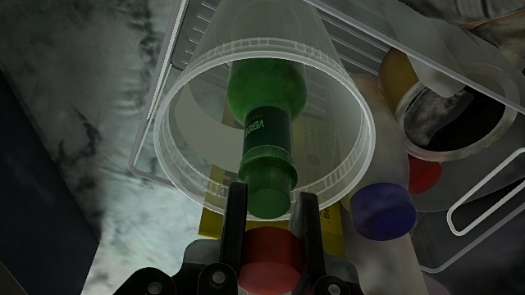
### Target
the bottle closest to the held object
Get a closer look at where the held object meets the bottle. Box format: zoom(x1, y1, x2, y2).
zoom(190, 105, 380, 295)
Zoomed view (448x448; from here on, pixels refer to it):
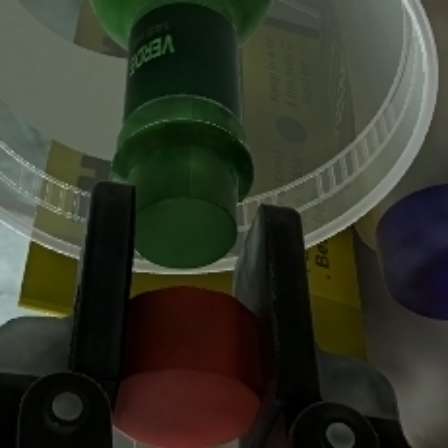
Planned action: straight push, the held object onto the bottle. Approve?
No. Shift the held object 7 mm away from the camera. Then guide it straight on.
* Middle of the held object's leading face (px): [183, 330]
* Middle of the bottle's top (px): [182, 234]
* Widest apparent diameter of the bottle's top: 110 px
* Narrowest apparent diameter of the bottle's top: 73 px
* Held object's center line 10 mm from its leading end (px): [183, 385]
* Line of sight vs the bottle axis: 48.9°
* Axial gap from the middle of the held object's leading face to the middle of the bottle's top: 26 mm
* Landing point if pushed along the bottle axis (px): [184, 207]
